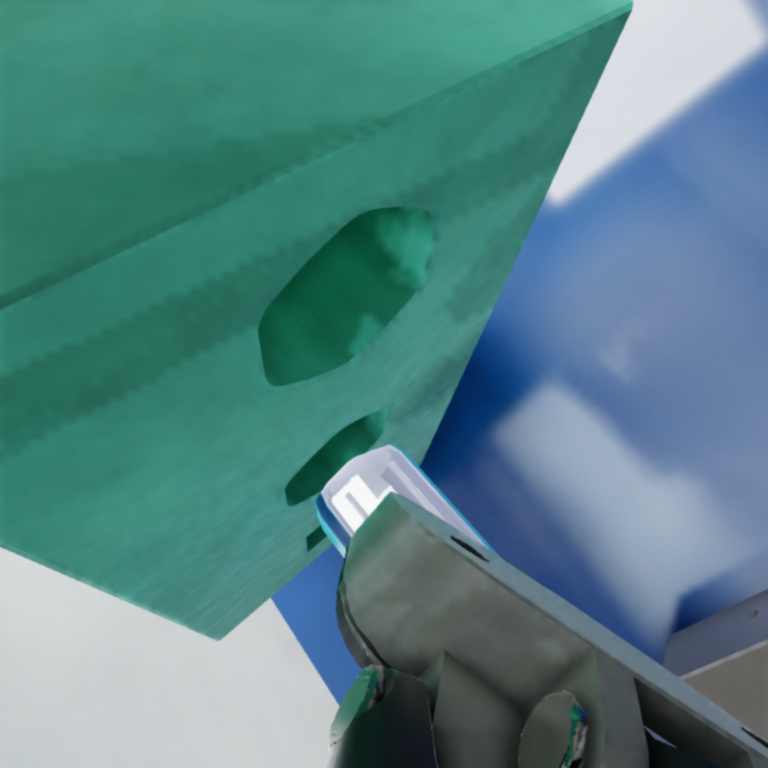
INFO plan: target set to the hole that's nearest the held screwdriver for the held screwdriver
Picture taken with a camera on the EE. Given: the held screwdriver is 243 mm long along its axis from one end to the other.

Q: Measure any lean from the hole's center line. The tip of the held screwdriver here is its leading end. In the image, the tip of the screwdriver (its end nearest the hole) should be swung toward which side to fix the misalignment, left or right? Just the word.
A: left

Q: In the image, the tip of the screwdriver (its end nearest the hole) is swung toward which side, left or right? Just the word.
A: right

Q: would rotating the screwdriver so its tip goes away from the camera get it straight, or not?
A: no
